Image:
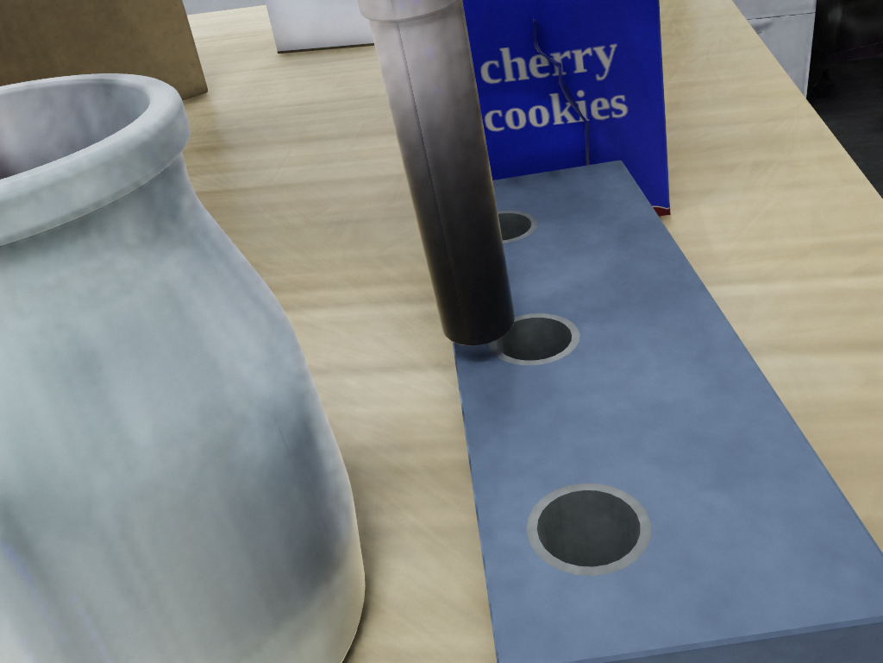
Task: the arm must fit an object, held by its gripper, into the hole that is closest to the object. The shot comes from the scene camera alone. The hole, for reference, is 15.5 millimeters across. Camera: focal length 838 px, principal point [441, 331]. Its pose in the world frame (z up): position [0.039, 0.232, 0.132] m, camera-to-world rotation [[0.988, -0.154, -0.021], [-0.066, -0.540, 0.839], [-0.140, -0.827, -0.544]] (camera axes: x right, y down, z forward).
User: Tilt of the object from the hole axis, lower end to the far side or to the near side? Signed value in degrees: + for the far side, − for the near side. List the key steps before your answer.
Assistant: If it were straight, the object would be seen about 57° from end-on
It's seen about 53° from end-on
Its top leans 57 - 53 = 4° to the near side, so its lower end points to the far side
Answer: 4
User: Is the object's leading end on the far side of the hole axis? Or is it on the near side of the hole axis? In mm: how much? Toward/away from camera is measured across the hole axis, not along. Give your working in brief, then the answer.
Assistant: Lower end at [478, 323], hole at [533, 338]
Gap along the axis ≈ 6.0 mm
Pushed straight in, it lands at [482, 347]
Its miss has a component of 3.6 px to the near side
Scale that way ≈ 2.75 px/mm
Offset = 3.6 / 2.75 = 1.3 mm
Answer: near side, 1.3 mm
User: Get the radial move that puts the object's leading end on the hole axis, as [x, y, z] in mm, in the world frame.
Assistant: [10.8, 0.6, 0.0]
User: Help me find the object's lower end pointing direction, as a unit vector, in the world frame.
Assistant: [0.05, 0.08, -1.00]
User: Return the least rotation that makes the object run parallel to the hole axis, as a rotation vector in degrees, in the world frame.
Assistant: [-4, 3, 0]
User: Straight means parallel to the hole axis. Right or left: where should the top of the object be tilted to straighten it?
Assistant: right
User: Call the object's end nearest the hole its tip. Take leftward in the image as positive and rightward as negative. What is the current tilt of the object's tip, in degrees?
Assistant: -3°
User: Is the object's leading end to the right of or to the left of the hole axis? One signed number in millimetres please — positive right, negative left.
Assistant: -10.8
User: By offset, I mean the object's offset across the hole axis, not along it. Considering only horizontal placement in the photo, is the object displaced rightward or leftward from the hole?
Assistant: It's displaced leftward.
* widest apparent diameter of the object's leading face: 74 px
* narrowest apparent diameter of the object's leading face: 45 px
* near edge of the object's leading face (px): [480, 347]
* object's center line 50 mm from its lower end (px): [431, 87]
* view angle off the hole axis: 56°
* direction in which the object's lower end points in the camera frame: [0.18, 0.77, 0.60]
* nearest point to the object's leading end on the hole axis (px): [531, 313]
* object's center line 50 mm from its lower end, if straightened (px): [444, 77]
